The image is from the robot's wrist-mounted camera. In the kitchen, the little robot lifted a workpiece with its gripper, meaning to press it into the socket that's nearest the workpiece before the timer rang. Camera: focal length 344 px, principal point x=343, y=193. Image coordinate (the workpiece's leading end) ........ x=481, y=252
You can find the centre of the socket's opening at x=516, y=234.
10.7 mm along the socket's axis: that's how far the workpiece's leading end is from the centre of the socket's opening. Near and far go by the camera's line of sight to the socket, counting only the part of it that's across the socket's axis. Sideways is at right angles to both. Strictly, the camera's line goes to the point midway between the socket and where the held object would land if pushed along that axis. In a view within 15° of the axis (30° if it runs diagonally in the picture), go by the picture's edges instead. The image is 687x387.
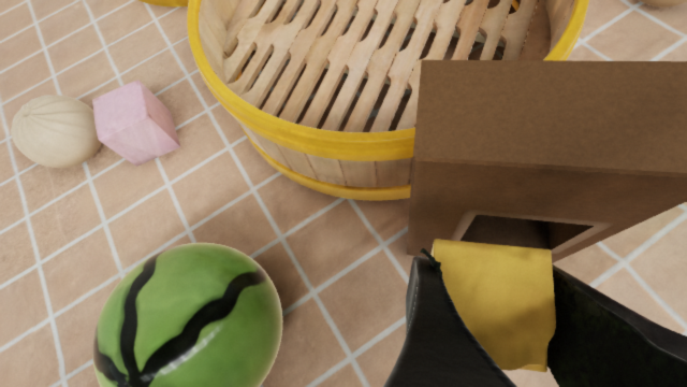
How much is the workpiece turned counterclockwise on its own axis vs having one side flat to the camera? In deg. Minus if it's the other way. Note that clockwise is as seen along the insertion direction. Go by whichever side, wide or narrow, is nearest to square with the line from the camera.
-9
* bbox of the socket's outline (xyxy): [459, 214, 595, 250]
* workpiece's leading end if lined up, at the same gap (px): x=517, y=262
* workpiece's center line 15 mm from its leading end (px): x=480, y=295

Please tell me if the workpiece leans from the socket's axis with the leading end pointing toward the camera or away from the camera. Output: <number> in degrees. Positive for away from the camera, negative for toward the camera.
-4

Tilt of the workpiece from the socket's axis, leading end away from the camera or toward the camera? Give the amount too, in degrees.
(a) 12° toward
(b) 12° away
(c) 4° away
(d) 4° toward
d

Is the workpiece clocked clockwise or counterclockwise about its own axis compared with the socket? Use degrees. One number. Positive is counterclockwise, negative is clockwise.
2
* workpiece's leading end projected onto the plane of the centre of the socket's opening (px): x=481, y=223

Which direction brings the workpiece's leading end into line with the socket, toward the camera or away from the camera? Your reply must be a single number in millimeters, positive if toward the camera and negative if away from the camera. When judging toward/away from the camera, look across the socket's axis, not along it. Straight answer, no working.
-12.9

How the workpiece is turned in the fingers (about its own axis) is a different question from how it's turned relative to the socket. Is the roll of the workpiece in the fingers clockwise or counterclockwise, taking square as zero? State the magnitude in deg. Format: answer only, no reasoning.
13° counterclockwise
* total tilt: 4°
